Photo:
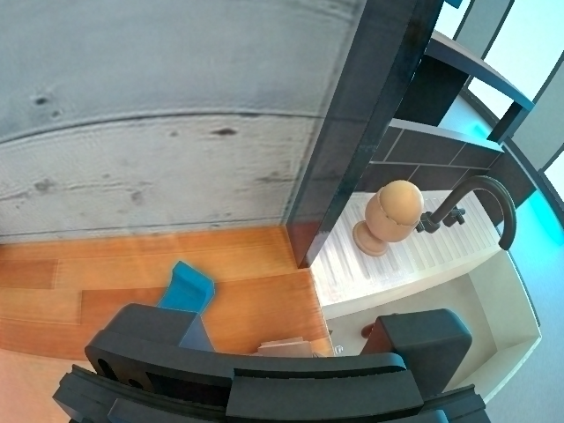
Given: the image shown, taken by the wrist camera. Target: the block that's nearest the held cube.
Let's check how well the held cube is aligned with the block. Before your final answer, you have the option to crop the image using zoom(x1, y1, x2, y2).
zoom(230, 310, 330, 410)
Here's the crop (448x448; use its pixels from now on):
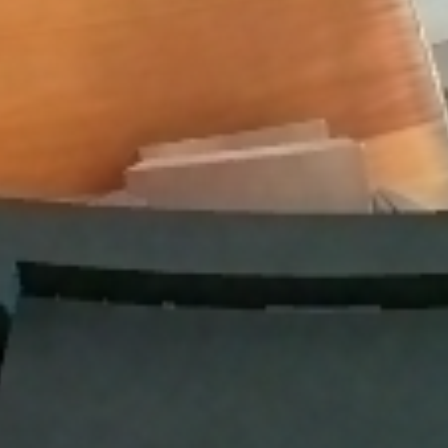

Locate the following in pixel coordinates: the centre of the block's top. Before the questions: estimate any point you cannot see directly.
x=250, y=222

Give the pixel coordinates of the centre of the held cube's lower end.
x=259, y=243

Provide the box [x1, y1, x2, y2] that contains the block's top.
[135, 117, 364, 329]

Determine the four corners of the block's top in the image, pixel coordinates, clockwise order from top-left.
x=135, y=145, x=327, y=117, x=364, y=292, x=166, y=329

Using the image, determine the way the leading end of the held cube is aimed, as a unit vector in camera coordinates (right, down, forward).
[0.03, 0.46, 0.89]

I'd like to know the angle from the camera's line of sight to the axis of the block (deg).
12.6 deg

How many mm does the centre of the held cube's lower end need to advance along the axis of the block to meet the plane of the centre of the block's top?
Hard to tell when looking along the axis: roughly 0 to 19 mm. A side view would help.

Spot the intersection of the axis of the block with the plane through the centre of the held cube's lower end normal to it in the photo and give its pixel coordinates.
x=261, y=219

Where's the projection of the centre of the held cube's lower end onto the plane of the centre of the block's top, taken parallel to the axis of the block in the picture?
x=247, y=245

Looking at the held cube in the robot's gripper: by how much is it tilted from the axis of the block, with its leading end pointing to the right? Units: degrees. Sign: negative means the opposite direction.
12.9

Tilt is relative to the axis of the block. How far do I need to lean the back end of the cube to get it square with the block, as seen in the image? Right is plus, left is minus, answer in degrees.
12.9°

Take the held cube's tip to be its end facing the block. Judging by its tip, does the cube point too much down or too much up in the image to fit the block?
up

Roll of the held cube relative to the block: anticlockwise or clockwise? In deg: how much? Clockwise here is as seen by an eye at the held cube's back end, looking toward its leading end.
Clockwise, 3.2 deg

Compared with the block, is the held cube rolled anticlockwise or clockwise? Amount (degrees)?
Clockwise, 3.2 deg

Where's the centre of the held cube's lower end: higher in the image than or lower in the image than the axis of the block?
Lower

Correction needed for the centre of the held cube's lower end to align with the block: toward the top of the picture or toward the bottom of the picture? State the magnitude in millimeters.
Up, 3.8 mm

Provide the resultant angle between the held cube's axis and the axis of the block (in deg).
15.8 deg
